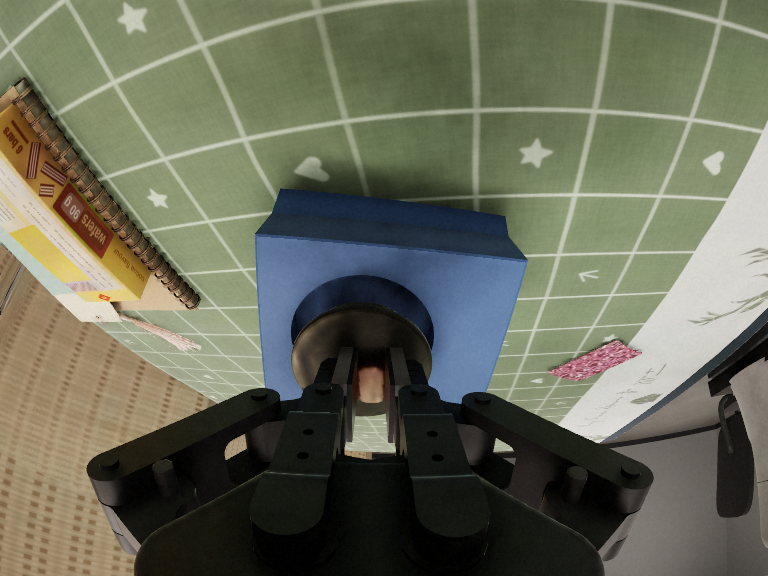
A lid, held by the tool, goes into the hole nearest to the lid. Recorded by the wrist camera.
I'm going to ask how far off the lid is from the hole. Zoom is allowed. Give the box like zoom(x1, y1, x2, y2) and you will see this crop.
zoom(240, 210, 510, 480)
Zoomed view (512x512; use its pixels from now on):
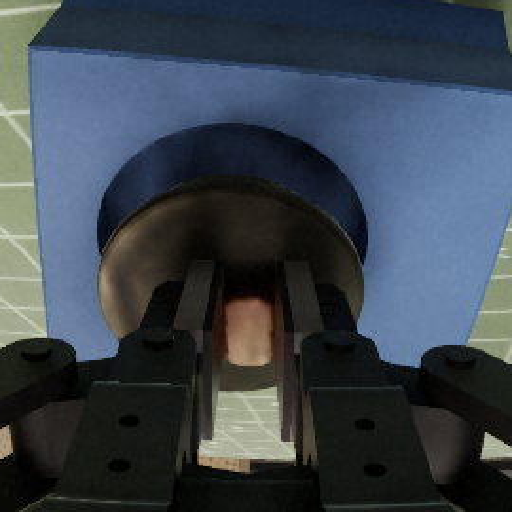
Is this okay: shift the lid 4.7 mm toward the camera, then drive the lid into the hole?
Yes. It's already straight, so go ahead.
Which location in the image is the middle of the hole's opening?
(231,246)
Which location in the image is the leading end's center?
(231,263)
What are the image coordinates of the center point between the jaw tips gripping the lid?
(248,316)
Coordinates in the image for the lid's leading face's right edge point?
(335,267)
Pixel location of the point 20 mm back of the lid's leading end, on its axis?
(229,319)
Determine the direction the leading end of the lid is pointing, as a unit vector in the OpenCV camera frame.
[-0.02, -0.48, 0.88]
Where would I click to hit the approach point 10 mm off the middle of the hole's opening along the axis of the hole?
(230,272)
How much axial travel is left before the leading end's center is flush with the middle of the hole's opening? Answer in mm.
0.3 mm
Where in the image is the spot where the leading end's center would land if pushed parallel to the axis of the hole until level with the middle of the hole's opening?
(231,262)
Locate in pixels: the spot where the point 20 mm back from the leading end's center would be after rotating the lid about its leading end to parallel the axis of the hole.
(228,319)
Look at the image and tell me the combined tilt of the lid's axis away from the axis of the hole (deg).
0°
